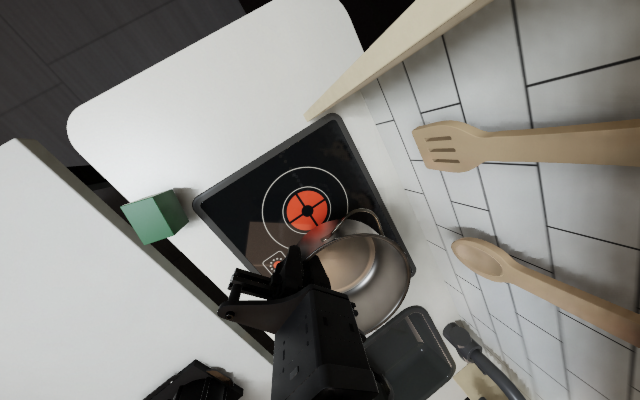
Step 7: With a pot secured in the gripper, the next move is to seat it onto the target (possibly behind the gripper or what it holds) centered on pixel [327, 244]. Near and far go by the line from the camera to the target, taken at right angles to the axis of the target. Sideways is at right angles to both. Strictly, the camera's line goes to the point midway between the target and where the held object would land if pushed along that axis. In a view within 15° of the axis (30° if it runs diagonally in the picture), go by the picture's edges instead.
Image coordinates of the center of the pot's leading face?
[335, 260]

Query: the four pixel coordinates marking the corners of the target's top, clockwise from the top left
[197, 204], [335, 117], [413, 272], [321, 341]

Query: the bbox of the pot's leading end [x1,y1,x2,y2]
[293, 221, 373, 294]

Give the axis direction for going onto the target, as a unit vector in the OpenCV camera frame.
[-0.26, -0.23, 0.94]

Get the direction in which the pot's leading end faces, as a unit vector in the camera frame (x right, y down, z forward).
[-0.23, -0.31, 0.92]

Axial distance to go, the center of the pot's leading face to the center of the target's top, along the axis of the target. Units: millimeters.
33.7 mm

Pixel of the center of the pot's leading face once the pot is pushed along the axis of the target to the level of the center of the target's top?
[327, 246]

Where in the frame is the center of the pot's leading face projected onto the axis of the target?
[336, 257]
